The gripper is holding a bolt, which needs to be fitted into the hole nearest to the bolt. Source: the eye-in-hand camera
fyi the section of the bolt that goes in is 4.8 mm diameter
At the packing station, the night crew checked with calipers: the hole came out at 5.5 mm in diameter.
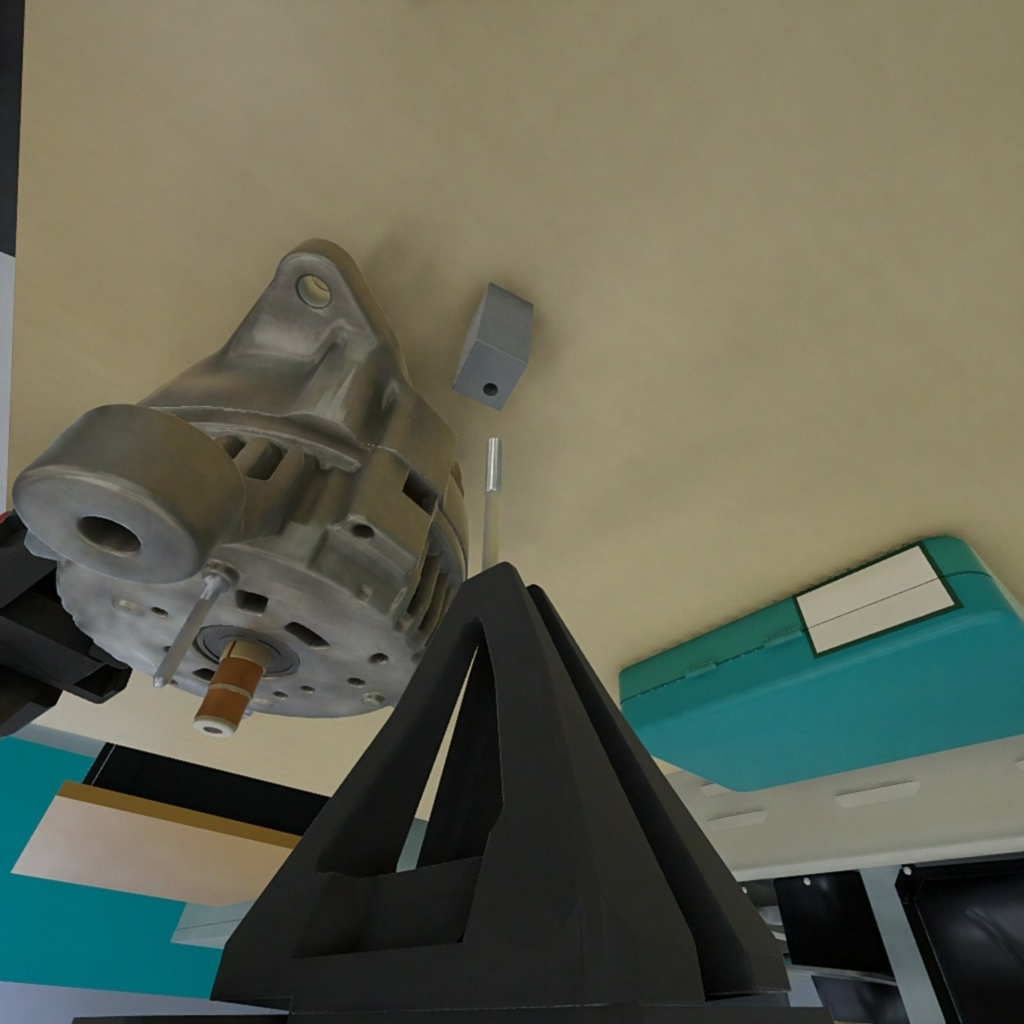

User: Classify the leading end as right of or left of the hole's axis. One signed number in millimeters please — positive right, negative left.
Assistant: 4
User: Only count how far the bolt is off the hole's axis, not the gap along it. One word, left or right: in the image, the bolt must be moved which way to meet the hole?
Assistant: left
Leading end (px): (494, 442)
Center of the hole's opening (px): (490, 389)
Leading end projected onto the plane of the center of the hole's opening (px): (502, 392)
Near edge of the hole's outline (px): (491, 383)
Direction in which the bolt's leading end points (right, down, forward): [0.00, -0.72, 0.69]
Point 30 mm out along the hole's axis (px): (481, 441)
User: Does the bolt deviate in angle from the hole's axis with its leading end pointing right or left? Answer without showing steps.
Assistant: Left
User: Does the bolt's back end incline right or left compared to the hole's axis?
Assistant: Right
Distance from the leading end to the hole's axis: 4 mm
